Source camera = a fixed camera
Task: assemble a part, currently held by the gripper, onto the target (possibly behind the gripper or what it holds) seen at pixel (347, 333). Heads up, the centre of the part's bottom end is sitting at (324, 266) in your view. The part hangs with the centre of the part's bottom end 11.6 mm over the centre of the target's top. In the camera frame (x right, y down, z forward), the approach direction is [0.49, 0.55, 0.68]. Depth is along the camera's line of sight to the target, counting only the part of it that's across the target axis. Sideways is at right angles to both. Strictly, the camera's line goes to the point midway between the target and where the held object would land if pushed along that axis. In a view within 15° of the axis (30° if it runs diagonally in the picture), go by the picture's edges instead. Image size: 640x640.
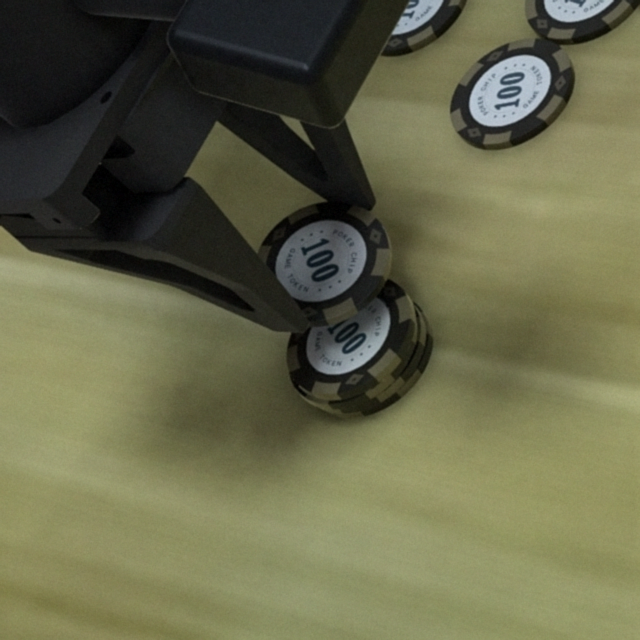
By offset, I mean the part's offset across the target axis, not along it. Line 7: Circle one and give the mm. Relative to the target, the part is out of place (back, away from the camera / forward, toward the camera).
Back, away from the camera, 15.1 mm
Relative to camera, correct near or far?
Near
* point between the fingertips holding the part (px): (328, 267)
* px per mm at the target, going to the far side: 2.4
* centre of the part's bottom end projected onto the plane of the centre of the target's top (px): (343, 289)
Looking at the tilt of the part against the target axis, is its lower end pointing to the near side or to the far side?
far side
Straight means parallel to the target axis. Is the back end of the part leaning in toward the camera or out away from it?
toward
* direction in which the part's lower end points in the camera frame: [0.30, 0.50, 0.81]
